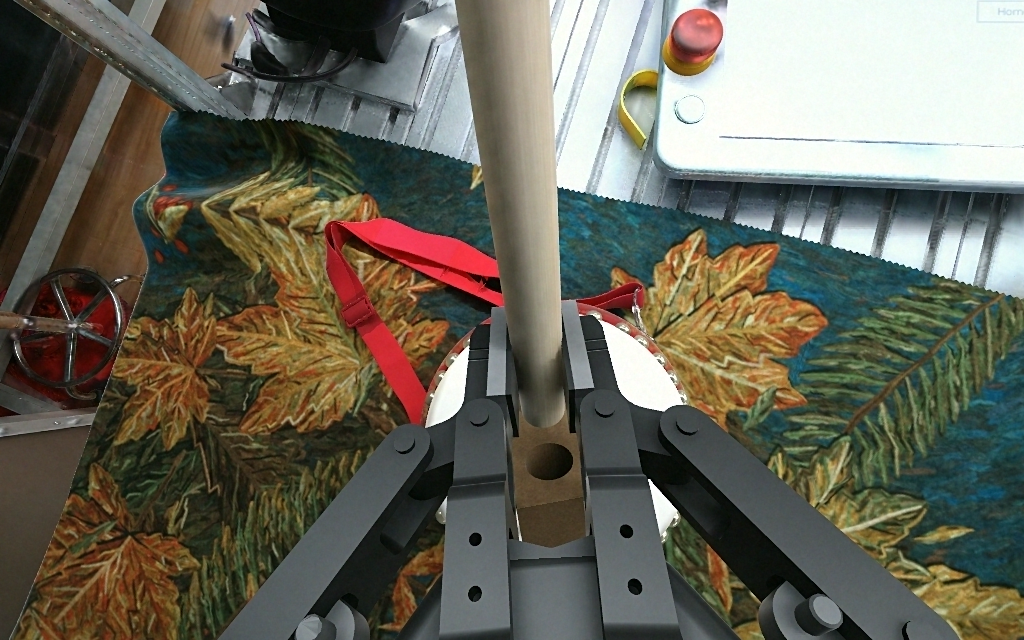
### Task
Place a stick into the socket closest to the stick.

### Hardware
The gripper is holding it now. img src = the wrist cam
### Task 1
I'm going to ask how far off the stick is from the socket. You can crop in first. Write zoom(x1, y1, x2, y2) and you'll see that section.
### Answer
zoom(390, 270, 650, 530)
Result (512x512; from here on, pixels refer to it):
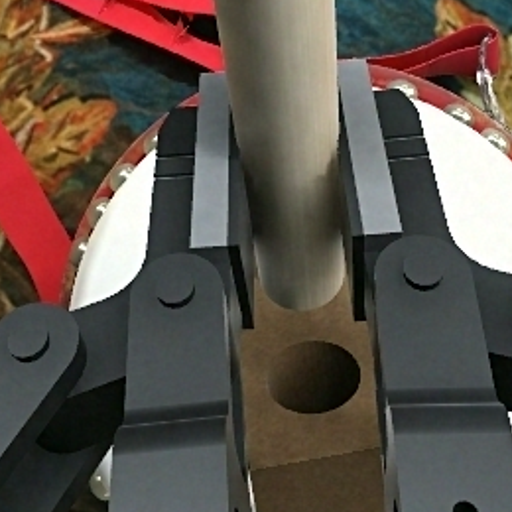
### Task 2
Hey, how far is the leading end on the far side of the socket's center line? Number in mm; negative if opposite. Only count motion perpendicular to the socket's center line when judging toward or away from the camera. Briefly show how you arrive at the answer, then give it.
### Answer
Leading end at (301,279), socket at (312,375)
Gap along the axis ≈ 24.6 mm
Pushed straight in, it lands at (313,378)
Its miss has a component of 3.3 px towards the camera
Scale that way ≈ 3.94 px/mm
Offset = 3.3 / 3.94 = 0.8 mm
=> -0.8
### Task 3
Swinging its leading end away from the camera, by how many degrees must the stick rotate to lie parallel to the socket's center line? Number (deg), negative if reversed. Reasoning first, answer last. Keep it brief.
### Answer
If it were straight, the stick would be seen about 50° from end-on
It's seen about 37° from end-on
Its tail end leans 50 - 37 = 13° towards the camera, so its leading end points away from the camera
=> -13
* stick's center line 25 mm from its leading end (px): (292,184)
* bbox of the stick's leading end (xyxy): [260, 246, 343, 314]
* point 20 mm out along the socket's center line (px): (302,296)
